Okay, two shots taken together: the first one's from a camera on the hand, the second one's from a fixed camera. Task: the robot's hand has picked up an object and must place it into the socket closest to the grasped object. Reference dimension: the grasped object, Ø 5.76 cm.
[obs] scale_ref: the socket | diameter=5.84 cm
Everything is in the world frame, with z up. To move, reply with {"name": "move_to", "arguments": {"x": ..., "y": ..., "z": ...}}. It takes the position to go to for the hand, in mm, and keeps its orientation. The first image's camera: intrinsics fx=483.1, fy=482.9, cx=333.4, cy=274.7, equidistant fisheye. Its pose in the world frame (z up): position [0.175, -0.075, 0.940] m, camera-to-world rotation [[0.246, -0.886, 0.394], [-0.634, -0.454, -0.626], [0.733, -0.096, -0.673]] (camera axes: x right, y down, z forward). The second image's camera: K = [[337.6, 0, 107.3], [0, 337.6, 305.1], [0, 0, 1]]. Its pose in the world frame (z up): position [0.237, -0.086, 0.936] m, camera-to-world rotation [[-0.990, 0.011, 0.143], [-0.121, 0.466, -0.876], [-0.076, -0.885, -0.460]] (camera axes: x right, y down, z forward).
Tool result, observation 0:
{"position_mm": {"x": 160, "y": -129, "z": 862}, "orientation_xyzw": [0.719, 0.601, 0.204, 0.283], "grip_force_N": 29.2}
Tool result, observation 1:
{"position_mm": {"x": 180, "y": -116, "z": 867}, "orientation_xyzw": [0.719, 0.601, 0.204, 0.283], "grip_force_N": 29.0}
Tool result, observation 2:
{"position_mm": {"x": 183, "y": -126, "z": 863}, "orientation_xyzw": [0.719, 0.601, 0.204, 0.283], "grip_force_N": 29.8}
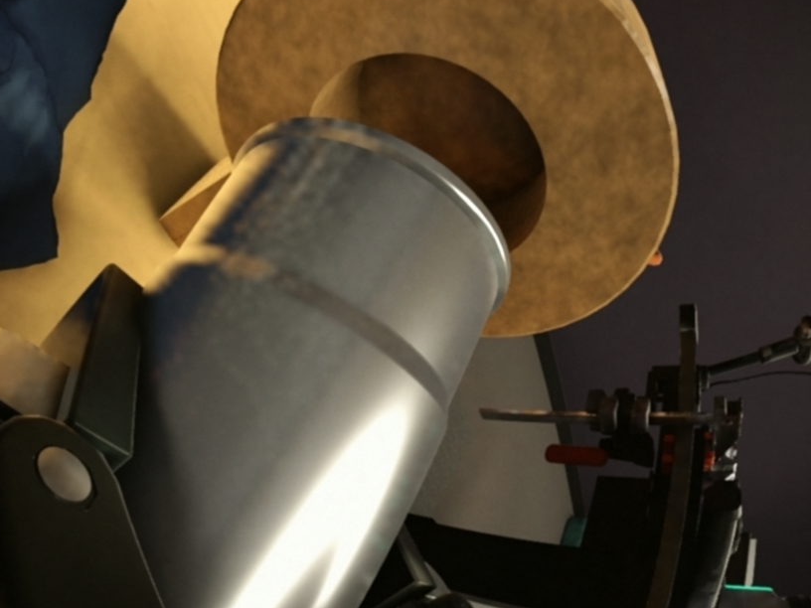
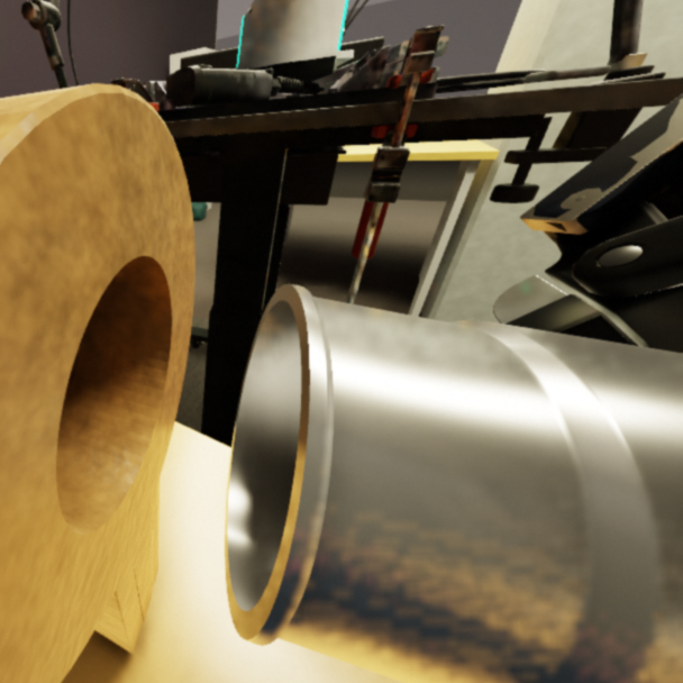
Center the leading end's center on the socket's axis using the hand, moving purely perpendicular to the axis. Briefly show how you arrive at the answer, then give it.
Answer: Now at {"x": 183, "y": -126, "z": 863}
Move by {"x": -1, "y": -2, "z": 2}
x: 183 - 1 = 182
y: -126 - 2 = -128
z: 863 + 2 = 865
Final answer: {"name": "move_to", "arguments": {"x": 182, "y": -128, "z": 865}}
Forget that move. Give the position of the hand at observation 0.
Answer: {"x": 160, "y": -129, "z": 862}
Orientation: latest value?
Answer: [0.719, 0.601, 0.204, 0.283]
